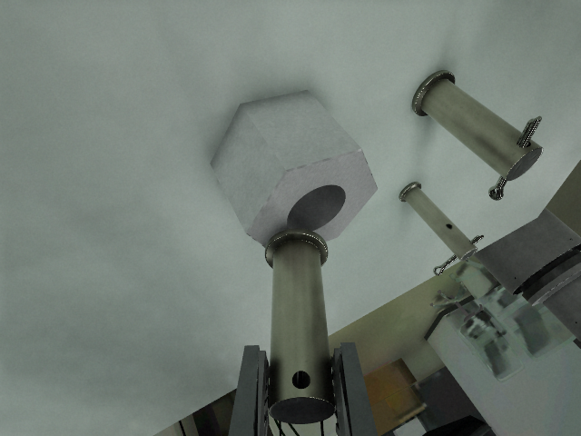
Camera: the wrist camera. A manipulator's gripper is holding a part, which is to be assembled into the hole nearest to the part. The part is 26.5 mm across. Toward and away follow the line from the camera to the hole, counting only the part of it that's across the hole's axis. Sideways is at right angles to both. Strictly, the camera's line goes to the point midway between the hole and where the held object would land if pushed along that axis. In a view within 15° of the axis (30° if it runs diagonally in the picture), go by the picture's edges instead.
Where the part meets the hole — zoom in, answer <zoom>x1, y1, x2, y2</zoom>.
<zoom>200, 80, 520, 400</zoom>
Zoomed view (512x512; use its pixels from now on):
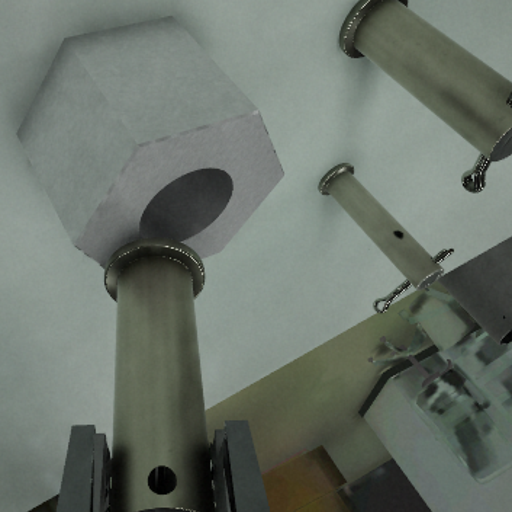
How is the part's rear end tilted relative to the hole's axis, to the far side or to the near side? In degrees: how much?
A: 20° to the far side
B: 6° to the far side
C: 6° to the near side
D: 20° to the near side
D
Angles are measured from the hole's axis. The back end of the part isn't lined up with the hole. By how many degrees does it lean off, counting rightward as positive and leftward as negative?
-19°
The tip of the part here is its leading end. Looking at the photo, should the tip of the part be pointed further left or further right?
It should be pointed further left.
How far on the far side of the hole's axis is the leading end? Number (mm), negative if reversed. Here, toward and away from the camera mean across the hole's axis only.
6.5
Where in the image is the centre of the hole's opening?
[187, 208]
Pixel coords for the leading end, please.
[154, 272]
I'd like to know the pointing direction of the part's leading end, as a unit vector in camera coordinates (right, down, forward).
[-0.01, -0.66, 0.76]
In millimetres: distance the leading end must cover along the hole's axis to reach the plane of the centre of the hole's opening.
7.2 mm
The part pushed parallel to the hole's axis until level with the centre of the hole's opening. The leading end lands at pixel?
[142, 252]
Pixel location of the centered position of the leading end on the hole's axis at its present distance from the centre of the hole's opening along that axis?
[200, 228]
